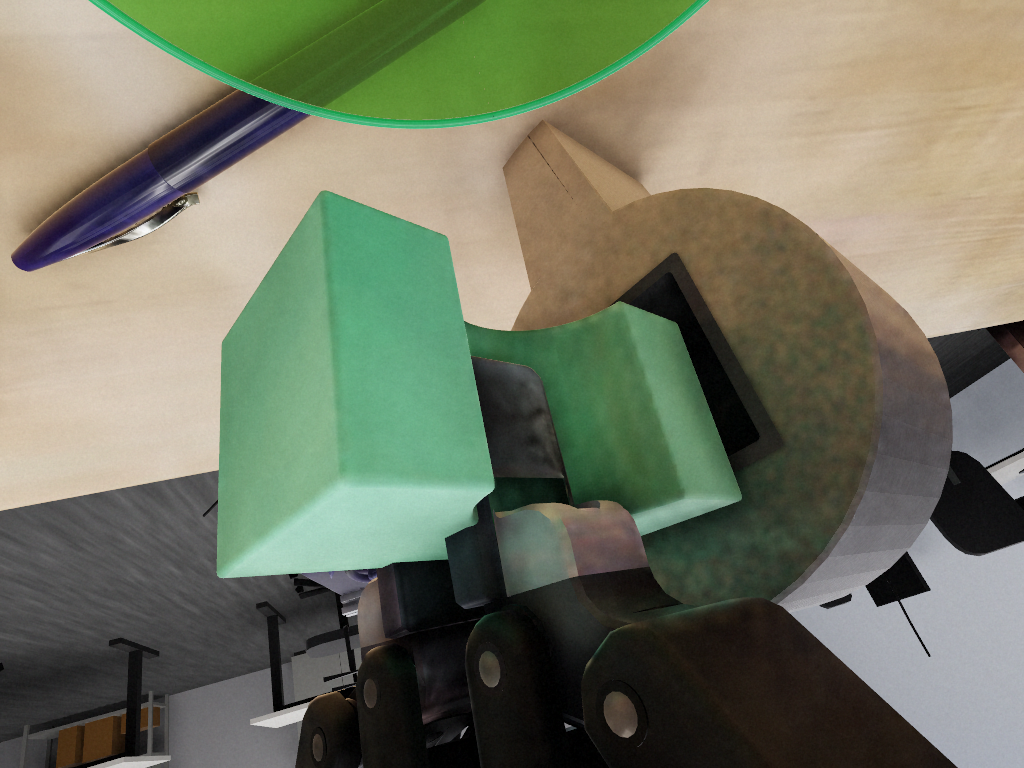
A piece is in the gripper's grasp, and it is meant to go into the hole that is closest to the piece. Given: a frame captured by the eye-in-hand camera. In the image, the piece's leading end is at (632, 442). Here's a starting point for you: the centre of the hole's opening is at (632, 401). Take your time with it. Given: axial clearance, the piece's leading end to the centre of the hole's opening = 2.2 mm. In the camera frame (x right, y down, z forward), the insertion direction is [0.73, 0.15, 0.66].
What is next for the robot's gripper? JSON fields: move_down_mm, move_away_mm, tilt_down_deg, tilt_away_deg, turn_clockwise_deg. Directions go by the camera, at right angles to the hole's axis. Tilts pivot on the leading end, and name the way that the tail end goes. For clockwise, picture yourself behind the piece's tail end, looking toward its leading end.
{"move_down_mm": -8.4, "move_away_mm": 3.4, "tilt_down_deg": 0, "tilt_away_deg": -1, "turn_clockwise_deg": -6}
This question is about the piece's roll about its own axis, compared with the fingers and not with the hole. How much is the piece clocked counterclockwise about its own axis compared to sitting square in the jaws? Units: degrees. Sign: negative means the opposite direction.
0
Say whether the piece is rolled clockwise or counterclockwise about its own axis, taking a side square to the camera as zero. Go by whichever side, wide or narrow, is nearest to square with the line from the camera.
Counterclockwise
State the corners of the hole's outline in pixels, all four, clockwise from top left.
(541, 375), (670, 269), (761, 438), (596, 529)
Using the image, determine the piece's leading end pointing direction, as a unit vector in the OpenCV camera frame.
[0.74, 0.15, 0.65]
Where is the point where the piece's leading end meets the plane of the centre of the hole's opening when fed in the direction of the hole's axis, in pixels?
(638, 442)
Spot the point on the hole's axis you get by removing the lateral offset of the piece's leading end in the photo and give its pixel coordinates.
(626, 400)
